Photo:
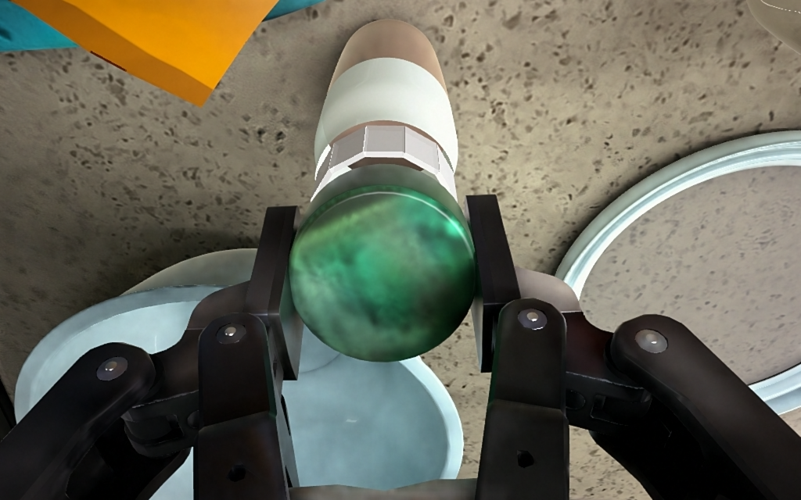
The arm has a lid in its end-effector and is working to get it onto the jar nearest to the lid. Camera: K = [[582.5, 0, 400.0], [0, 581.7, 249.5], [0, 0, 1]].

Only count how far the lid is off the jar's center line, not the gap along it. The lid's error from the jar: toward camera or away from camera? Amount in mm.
Away from camera, 5 mm.

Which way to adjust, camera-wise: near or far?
Near.

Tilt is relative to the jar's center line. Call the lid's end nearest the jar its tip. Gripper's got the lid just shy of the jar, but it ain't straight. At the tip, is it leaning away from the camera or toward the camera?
Away

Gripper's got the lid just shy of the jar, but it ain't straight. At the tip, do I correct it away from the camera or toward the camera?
Toward
